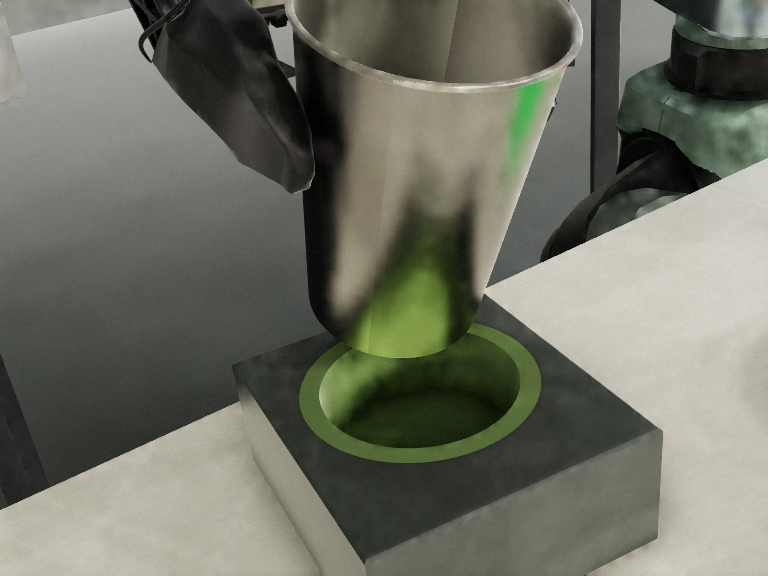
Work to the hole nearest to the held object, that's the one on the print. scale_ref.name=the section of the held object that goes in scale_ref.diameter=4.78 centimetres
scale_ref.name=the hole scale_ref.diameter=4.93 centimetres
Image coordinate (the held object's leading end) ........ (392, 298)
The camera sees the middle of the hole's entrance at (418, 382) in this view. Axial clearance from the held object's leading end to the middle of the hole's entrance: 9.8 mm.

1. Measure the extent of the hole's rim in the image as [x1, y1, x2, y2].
[319, 328, 520, 448]
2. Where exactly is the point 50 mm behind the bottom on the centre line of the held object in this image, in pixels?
(415, 139)
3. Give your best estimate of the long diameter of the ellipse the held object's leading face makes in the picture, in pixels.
169 px
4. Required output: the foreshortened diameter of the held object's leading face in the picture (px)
116 px
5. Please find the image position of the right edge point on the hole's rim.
(519, 371)
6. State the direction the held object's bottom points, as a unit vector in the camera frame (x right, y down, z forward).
[-0.10, 0.73, 0.68]
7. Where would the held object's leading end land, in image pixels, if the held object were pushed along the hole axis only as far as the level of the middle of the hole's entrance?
(396, 329)
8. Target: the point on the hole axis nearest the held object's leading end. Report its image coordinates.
(415, 349)
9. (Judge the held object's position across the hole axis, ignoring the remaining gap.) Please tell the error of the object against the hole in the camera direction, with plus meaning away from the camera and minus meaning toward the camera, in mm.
+25.5 mm
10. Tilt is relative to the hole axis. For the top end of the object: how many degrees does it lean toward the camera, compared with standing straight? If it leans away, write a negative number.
+13.9°
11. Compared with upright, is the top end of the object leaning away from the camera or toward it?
toward
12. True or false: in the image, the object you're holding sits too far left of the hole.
True
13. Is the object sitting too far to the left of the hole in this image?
Yes
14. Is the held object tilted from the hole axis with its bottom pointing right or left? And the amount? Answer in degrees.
left, 11.0°
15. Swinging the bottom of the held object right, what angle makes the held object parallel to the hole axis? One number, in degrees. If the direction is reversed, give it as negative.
11.0
